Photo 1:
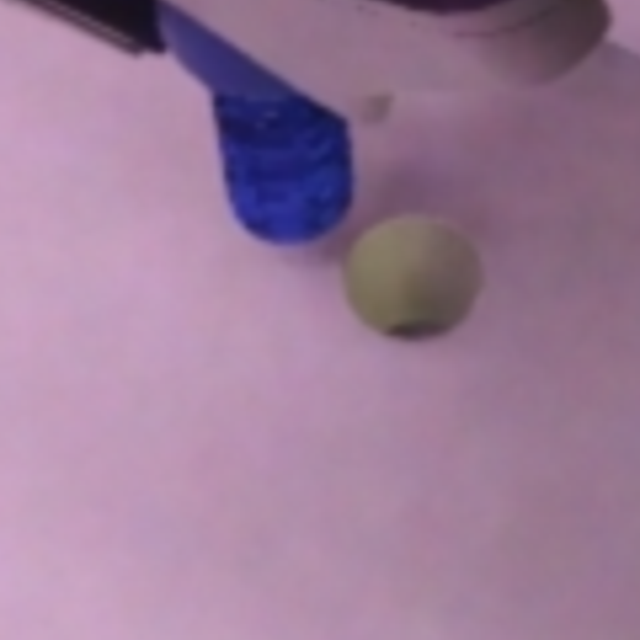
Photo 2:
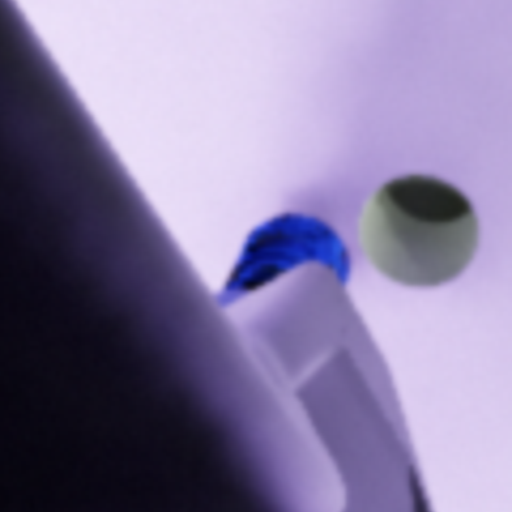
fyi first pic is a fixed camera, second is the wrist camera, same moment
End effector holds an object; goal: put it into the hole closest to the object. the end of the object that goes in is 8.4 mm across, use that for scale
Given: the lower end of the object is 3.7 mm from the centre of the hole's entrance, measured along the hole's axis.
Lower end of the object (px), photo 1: (291, 189)
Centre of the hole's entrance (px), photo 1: (413, 276)
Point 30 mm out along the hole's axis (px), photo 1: (395, 13)
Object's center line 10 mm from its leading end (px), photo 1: (279, 105)
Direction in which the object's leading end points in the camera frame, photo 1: [0.03, 0.40, 0.91]
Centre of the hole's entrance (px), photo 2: (418, 232)
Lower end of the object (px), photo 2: (296, 262)
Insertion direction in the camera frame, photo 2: [0.19, -0.38, 0.90]
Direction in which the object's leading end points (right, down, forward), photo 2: [0.19, -0.39, 0.90]
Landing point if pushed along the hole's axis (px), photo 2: (303, 244)
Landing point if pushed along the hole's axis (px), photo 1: (294, 219)
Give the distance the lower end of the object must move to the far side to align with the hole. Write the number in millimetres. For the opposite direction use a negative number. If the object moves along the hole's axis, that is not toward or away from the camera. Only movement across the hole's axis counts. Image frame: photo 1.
-5.2
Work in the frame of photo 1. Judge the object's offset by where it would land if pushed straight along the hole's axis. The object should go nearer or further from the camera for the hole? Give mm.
Nearer, 5.2 mm.
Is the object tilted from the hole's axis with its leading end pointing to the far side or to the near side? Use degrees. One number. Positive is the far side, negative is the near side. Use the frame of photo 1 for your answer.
0
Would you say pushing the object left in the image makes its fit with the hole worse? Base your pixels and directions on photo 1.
Yes
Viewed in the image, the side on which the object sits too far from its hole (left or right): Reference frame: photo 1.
Left
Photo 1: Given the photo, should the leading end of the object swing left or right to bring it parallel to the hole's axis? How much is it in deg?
0 degrees
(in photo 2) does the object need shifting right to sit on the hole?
yes
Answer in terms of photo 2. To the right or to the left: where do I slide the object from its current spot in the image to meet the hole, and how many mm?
To the right, 8.0 mm
